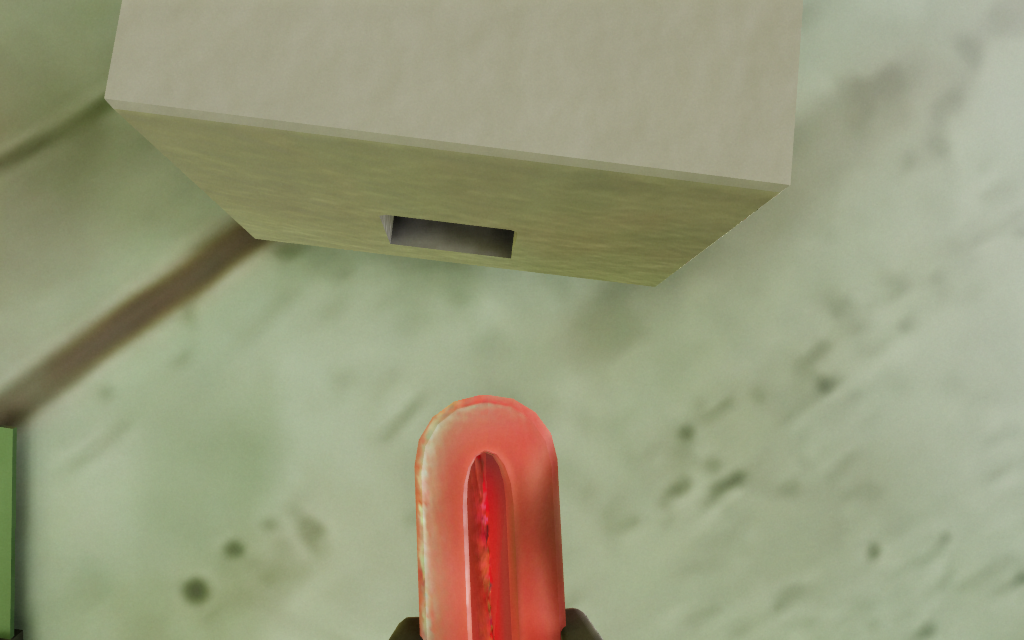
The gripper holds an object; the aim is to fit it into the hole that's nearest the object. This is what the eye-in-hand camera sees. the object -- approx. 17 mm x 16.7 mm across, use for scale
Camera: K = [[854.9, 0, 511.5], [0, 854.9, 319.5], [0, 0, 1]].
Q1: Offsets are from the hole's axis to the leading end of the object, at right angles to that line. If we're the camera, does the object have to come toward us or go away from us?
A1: away from us
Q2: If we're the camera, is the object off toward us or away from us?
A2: toward us
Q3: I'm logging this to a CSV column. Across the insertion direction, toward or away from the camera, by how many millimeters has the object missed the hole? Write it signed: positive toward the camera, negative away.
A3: 6
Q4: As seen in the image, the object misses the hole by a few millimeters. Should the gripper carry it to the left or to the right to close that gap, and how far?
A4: To the left, 7 mm
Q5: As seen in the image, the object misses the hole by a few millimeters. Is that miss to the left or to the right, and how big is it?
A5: To the right, 7 mm
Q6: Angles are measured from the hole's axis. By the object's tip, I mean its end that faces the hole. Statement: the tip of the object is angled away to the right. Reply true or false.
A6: false
